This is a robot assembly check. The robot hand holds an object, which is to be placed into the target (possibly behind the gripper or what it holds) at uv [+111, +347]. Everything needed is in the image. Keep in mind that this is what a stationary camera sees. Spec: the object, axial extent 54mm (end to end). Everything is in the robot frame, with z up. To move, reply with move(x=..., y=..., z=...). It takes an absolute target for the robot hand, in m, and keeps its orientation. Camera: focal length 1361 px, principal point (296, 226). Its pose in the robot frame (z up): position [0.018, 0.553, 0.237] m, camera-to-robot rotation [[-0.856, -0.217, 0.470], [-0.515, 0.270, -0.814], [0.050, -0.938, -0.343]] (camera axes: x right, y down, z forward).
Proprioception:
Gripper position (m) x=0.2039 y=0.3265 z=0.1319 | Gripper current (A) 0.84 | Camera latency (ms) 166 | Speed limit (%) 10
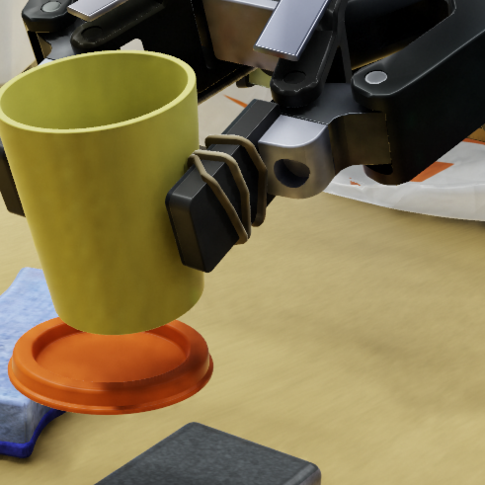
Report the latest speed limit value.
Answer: 10%
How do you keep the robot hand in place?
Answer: move(x=0.2039, y=0.3265, z=0.1319)
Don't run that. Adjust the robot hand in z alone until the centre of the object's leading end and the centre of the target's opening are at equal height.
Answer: move(x=0.2039, y=0.3265, z=0.1114)
